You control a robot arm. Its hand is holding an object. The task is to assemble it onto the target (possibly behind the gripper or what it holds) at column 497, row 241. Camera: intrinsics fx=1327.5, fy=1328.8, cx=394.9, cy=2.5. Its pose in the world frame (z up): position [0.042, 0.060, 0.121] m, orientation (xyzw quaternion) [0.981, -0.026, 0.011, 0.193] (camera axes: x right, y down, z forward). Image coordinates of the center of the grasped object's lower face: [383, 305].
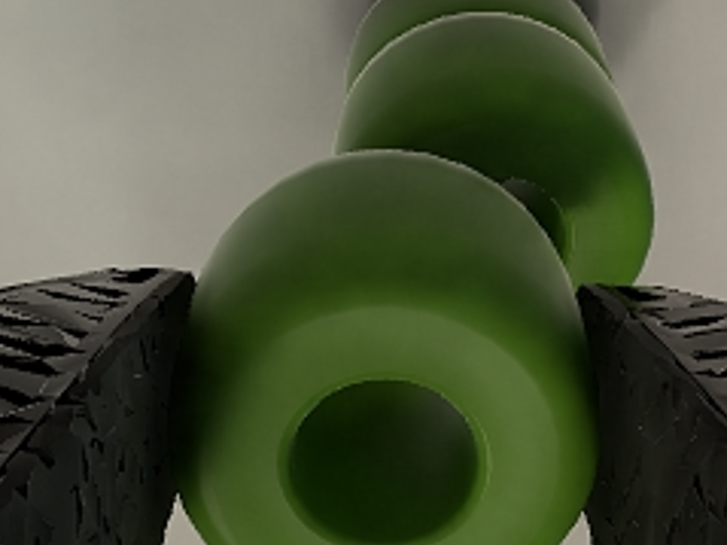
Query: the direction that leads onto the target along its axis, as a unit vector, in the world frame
[0.00, 0.00, -1.00]
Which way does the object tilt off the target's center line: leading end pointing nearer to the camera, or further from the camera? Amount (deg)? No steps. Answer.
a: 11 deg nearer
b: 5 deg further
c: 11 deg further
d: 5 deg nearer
b
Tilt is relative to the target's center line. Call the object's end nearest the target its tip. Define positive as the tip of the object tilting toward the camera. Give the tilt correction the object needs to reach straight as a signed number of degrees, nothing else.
5
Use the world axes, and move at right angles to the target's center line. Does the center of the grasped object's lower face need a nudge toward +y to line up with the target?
no
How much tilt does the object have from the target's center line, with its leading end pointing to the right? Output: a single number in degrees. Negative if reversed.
1
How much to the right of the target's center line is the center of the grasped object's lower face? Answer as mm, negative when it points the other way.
-9.5
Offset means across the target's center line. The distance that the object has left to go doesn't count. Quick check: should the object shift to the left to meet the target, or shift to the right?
It should shift to the right.
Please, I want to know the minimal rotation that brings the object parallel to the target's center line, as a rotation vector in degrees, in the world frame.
[5, 1, 0]
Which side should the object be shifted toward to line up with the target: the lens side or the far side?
the far side
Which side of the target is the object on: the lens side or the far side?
the lens side
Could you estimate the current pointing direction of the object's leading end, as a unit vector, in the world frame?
[0.02, -0.09, -1.00]
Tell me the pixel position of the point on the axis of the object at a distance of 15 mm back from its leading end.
[384, 425]
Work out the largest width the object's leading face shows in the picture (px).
353 px
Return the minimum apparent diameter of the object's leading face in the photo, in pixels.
313 px
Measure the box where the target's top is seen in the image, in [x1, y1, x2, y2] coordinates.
[344, 104, 652, 367]
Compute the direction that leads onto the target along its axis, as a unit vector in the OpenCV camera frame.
[-0.03, -0.38, 0.92]
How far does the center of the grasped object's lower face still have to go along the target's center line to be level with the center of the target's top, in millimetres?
11.1 mm
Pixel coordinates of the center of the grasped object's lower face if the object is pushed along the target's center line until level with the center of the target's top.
[380, 226]
